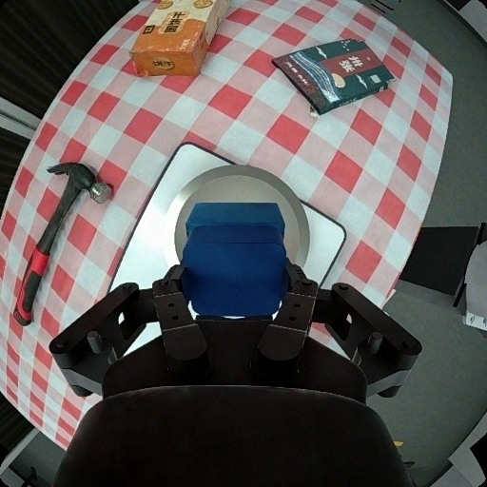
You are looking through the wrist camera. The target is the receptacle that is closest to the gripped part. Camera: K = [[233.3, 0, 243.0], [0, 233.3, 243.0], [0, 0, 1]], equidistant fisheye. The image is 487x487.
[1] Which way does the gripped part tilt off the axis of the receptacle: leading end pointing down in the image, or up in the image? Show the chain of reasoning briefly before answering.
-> Leading end at (236, 238)
50 mm back along its center line: (235, 276)
If it were straight, that would be at (235, 240)
The difference has a component of 37.0 px down in the image
At about 1.59 px/mm, that's 37.0 / 1.59 = 23.3 mm
Its rear end leans asin(23.3 / 50) = 28° that way, so its leading end points up in the image
Answer: up
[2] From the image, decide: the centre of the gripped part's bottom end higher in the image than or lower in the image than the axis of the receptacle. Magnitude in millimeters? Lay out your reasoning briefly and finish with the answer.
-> Leading end at (236, 238), receptacle at (236, 238)
Gap along the axis ≈ 17.2 mm
Pushed straight in, it lands at (236, 237)
Its miss has a component of 0.7 px up in the image
Scale that way ≈ 1.11 px/mm
Offset = 0.7 / 1.11 = 0.6 mm
Answer: higher, 0.6 mm
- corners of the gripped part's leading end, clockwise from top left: (195, 202), (277, 202), (272, 269), (201, 268)
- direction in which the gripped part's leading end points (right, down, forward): [-0.01, -0.51, 0.86]
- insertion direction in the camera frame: [-0.02, -0.05, 1.00]
